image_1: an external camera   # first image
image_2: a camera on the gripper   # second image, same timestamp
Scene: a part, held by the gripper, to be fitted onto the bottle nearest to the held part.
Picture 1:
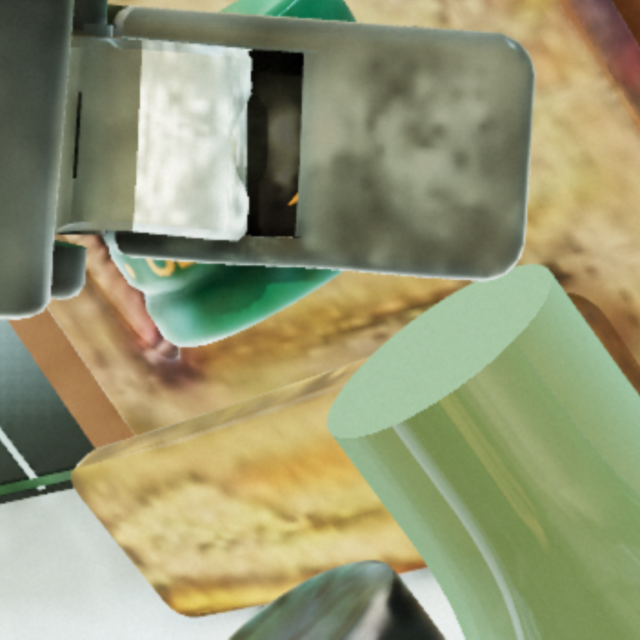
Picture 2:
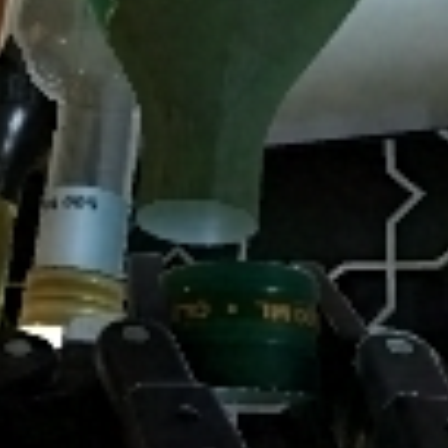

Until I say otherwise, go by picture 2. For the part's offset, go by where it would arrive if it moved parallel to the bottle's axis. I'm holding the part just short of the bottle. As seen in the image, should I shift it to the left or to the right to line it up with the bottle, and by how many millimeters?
To the left, 9 mm
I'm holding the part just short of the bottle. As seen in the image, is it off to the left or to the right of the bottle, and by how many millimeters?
To the right, 9 mm
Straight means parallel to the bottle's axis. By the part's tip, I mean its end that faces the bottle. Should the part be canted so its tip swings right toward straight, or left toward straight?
Right
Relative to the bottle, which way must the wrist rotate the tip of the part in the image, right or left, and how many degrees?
Right, 4 degrees
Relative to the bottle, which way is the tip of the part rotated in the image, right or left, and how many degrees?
Left, 4 degrees
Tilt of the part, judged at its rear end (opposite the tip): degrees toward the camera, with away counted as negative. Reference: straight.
-4°
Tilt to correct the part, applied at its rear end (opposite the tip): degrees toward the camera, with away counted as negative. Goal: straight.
4°
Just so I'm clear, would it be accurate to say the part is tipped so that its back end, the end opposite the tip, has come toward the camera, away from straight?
No
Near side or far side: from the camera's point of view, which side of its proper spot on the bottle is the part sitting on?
Near side
